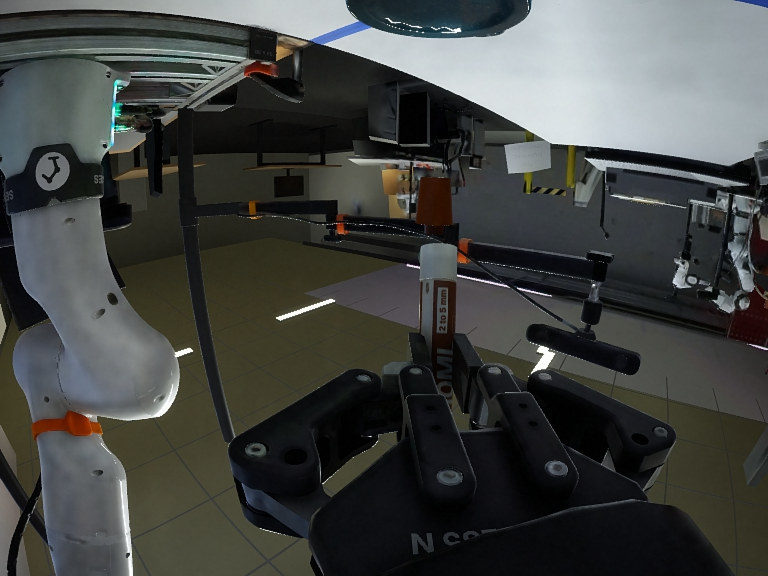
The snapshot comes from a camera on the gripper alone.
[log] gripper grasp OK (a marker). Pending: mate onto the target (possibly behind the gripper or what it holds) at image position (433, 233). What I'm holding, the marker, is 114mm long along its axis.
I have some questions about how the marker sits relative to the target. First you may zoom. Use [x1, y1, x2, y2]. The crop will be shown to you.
[390, 200, 500, 310]
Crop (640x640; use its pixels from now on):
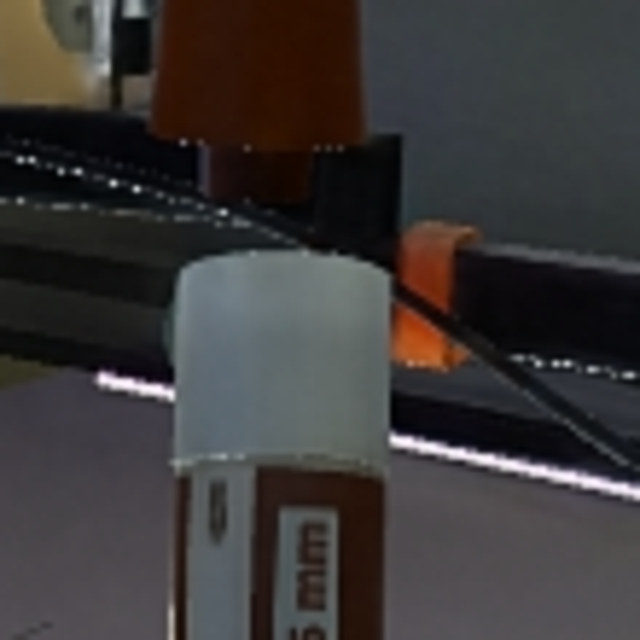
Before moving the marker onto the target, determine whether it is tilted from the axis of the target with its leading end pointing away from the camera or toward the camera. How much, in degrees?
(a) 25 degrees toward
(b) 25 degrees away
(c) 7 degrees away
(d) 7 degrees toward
b
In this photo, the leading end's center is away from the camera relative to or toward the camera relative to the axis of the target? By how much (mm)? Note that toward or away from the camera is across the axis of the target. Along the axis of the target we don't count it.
Hard to tell from this view: somewhere between 10.0 mm toward and 5.0 mm away. I'd look again from closer, or from another side.
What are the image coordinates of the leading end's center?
[284, 276]
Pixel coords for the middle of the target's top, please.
[255, 195]
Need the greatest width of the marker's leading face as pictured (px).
213 px
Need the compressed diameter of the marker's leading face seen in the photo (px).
51 px
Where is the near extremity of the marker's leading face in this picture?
[284, 249]
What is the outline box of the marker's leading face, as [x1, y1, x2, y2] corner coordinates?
[177, 249, 390, 300]
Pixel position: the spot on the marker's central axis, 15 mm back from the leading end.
[281, 454]
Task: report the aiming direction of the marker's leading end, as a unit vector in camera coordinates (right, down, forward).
[0.04, -0.99, 0.13]
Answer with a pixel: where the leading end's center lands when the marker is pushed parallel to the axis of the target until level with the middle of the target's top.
[286, 207]
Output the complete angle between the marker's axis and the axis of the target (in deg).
25 degrees
